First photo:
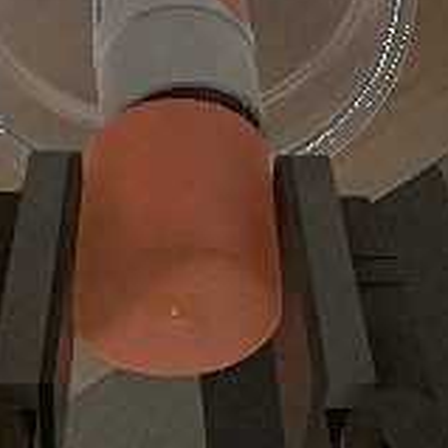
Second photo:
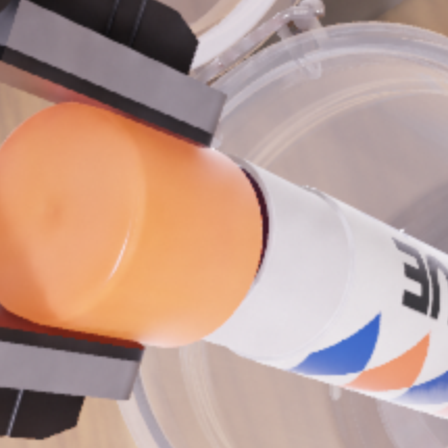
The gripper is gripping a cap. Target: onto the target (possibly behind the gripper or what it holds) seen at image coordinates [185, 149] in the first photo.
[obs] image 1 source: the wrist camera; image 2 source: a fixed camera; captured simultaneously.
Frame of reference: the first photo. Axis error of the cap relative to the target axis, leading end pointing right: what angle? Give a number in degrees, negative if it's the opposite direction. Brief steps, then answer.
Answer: Leading end at (176, 168)
20 mm back along its center line: (177, 284)
If it were straight, that would be at (187, 275)
The difference has a component of 11.0 px left
At about 7.85 px/mm, that's 11.0 / 7.85 = 1.4 mm
Its rear end leans asin(1.4 / 20) = 4° that way, so its leading end points right
=> 4
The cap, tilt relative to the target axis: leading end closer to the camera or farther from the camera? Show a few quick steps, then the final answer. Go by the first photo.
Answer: Leading end at (176, 168)
20 mm back along its center line: (177, 284)
If it were straight, that would be at (187, 275)
The difference has a component of 7.8 px farther from the camera
At about 5.52 px/mm, that's 7.8 / 5.52 = 1.4 mm
Its rear end leans asin(1.4 / 20) = 4° that way, so its leading end points closer to the camera
=> closer
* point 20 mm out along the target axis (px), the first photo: (197, 251)
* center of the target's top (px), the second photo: (195, 240)
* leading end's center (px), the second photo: (174, 244)
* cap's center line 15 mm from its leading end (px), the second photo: (102, 224)
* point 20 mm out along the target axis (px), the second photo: (95, 201)
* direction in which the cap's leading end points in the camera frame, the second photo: [0.68, 0.16, 0.72]
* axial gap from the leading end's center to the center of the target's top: 3.9 mm
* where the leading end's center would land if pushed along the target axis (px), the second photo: (192, 251)
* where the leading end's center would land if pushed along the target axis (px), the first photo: (174, 150)
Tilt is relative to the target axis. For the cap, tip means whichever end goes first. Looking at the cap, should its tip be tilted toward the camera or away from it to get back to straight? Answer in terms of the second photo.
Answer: toward
